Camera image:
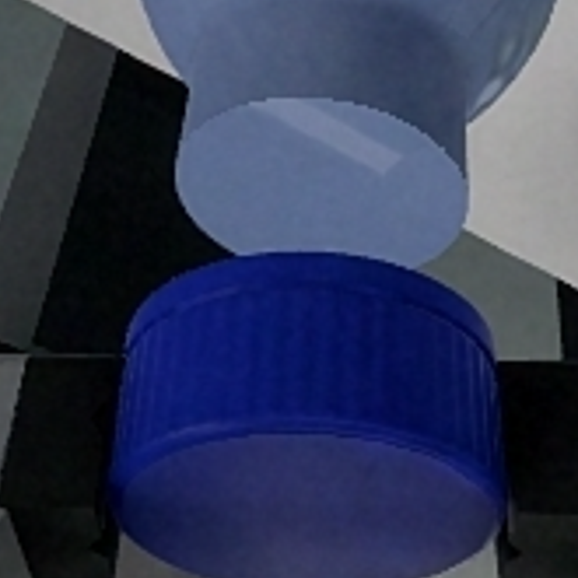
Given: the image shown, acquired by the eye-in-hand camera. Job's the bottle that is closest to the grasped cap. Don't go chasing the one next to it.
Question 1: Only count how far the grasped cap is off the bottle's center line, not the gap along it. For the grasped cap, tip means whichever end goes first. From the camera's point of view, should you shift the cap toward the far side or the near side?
The near side
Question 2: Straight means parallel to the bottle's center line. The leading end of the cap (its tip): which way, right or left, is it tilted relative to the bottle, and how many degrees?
Left, 4°
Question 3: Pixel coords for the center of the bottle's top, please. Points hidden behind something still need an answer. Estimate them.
(320, 196)
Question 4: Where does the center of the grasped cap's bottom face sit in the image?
(310, 354)
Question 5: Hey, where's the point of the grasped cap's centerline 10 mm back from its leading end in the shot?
(307, 443)
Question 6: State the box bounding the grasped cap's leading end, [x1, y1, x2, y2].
[128, 247, 494, 442]
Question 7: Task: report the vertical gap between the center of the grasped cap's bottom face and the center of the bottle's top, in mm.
16.2
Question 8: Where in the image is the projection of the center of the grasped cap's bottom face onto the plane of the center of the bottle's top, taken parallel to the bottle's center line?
(322, 231)
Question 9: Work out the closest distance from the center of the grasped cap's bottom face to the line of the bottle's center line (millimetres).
6.8
